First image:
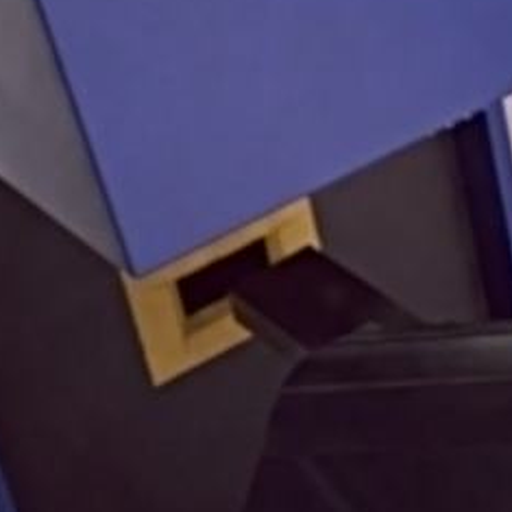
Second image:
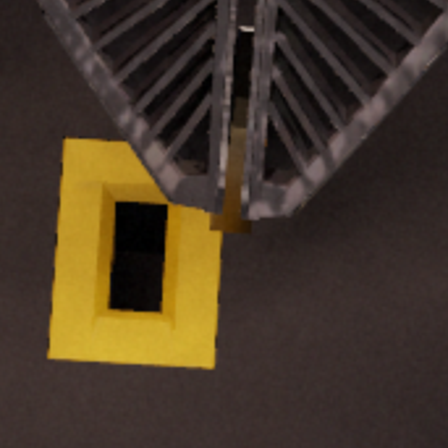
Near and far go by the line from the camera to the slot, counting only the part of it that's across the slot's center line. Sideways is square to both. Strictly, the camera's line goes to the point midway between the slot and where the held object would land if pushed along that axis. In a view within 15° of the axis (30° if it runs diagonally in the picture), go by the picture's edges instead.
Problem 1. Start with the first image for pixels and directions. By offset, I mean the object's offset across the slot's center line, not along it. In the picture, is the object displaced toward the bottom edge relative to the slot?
No

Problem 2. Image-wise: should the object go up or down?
Down

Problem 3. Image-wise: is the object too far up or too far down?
Too far up

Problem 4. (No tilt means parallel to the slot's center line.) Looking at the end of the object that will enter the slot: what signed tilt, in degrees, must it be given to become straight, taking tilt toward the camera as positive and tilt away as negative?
-2°

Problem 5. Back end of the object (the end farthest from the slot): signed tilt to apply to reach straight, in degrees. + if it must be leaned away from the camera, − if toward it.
-2°

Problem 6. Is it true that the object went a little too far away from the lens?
No

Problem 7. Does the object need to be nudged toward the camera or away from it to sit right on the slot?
Away from it

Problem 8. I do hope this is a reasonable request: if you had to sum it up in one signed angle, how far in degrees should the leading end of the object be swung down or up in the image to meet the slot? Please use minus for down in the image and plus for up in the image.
+5°

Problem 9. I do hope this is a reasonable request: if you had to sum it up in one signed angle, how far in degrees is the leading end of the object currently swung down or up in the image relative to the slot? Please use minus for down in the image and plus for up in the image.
-5°

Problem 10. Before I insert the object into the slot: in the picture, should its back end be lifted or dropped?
Dropped
